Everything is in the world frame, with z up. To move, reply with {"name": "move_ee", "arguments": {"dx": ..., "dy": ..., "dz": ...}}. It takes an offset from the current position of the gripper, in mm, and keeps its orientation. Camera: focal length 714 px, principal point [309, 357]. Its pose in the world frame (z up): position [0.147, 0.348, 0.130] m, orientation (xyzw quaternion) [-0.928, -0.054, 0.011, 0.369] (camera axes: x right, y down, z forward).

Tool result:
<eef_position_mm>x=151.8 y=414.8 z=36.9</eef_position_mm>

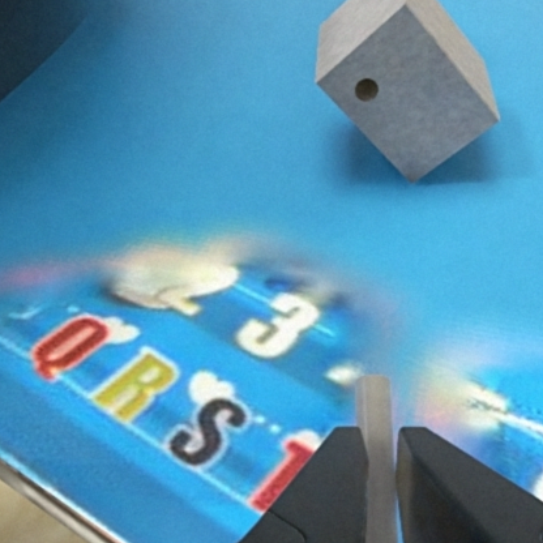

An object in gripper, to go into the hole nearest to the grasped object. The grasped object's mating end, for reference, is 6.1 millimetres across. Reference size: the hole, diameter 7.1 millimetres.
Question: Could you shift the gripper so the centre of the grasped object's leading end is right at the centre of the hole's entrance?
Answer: {"name": "move_ee", "arguments": {"dx": -6.9, "dy": 121.1, "dz": -8.2}}

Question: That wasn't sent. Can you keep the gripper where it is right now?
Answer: {"name": "move_ee", "arguments": {"dx": 0.0, "dy": 0.0, "dz": 0.0}}
